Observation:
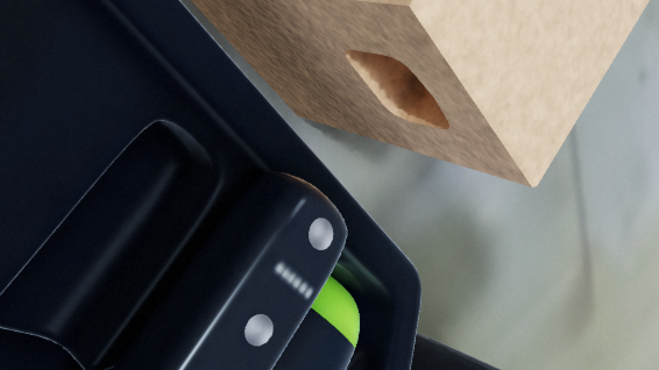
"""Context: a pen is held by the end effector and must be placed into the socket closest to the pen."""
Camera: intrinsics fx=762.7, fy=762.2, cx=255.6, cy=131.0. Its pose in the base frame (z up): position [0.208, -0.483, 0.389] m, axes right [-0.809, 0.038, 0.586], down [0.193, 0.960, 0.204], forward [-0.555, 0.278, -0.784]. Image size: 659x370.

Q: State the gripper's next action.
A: Move the pen 2 mm right and 2 mm away from the camera. Then guide it straight in.
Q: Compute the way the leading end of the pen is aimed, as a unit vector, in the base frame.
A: [-0.73, -0.68, -0.01]
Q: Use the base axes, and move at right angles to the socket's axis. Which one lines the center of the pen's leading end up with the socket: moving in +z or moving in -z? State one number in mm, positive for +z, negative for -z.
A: -1
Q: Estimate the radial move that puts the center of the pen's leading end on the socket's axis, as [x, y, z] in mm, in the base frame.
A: [-2.1, 2.3, -0.5]
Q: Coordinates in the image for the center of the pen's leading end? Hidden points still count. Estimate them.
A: [314, 190]
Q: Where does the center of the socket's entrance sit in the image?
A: [398, 90]
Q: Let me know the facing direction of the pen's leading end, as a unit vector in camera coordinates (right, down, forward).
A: [0.56, -0.80, 0.22]
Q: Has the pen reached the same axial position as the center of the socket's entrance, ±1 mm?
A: No
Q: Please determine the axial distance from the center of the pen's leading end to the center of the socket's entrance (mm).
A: 20 mm
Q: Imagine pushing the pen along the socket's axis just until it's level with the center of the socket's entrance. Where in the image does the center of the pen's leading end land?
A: [391, 78]
